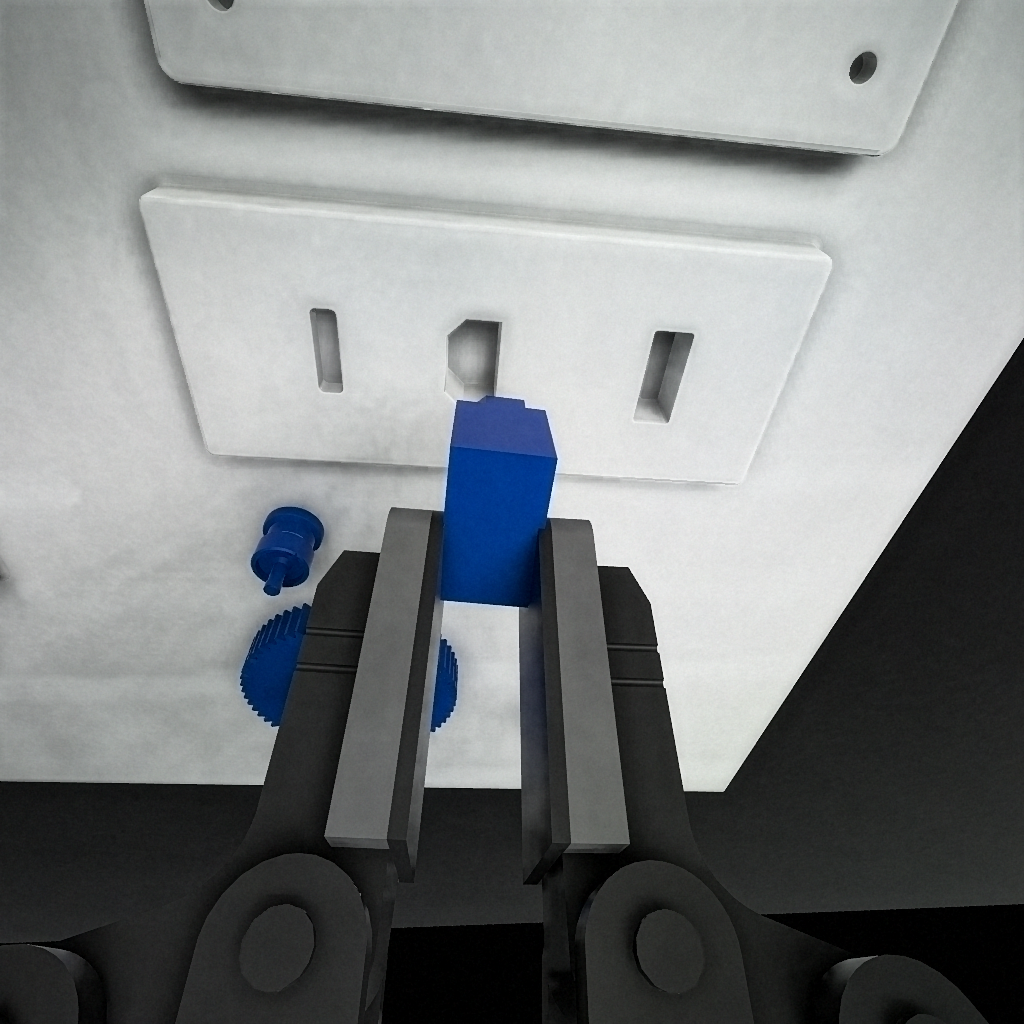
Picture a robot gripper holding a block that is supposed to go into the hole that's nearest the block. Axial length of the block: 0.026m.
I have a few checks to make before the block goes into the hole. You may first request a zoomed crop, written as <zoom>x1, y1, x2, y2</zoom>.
<zoom>230, 160, 710, 640</zoom>
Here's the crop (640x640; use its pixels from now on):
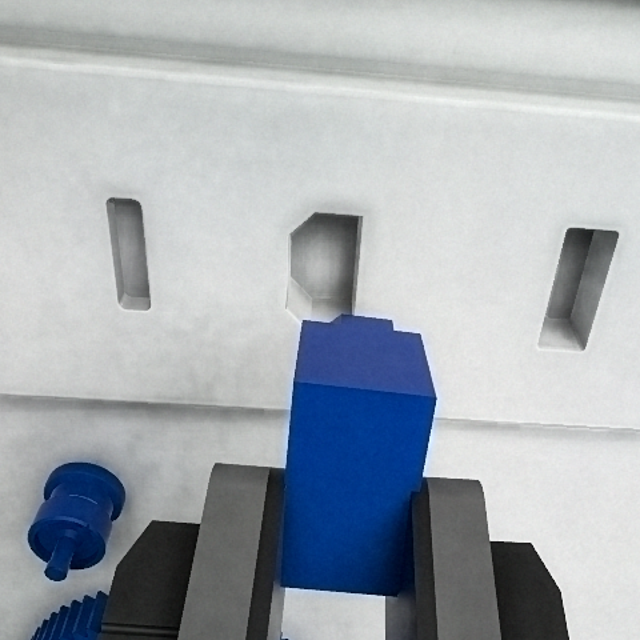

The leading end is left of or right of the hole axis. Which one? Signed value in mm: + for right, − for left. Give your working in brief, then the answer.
Leading end at (349, 383), hole at (322, 277)
Gap along the axis ≈ 27.5 mm
Pushed straight in, it lands at (348, 277)
Its miss has a component of 25.8 px right
Scale that way ≈ 6.97 px/mm
Offset = 25.8 / 6.97 = 3.7 mm
Answer: 3.7

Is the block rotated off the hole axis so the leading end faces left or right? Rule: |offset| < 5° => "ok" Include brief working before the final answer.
Leading end at (349, 383)
20 mm back along its center line: (350, 464)
If it were straight, that would be at (350, 496)
The difference has a component of 0.8 px left
At about 10.33 px/mm, that's 0.8 / 10.33 = 0.1 mm
Its tail end leans asin(0.1 / 20) = 0° that way
Answer: ok

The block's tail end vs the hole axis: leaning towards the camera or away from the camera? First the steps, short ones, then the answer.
If it were straight, the block would be seen about 33° from end-on
It's seen about 23° from end-on
Its tail end leans 33 - 23 = 10° towards the camera, so its leading end points away from the camera
Answer: towards
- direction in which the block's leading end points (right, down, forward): [-0.03, -0.48, 0.88]
